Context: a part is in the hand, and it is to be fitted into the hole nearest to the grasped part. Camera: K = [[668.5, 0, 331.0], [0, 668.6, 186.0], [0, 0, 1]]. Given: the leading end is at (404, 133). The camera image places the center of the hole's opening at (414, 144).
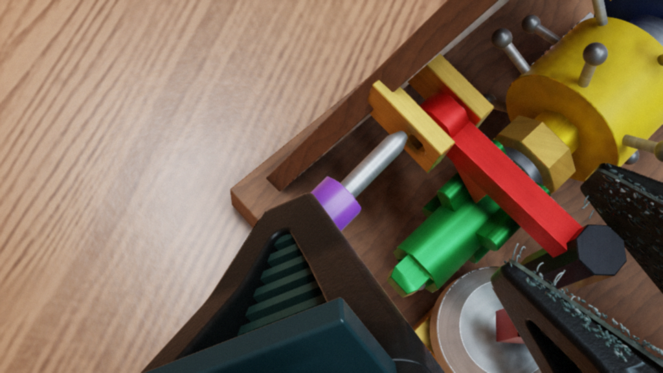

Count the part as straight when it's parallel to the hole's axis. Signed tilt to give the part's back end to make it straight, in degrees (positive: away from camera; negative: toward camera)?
-4°
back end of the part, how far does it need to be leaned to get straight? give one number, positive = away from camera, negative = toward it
-4°
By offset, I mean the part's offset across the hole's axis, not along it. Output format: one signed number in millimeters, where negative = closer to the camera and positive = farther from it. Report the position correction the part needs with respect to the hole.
2.8
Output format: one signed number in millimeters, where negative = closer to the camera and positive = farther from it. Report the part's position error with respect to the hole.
-2.8
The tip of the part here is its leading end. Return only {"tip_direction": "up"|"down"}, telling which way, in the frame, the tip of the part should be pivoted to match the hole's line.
{"tip_direction": "down"}
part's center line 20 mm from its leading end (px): (356, 181)
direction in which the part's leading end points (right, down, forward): [0.69, -0.69, 0.22]
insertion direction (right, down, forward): [0.72, -0.63, 0.28]
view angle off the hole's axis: 66°
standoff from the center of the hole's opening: 1.4 mm
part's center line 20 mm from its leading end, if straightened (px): (354, 177)
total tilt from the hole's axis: 5°
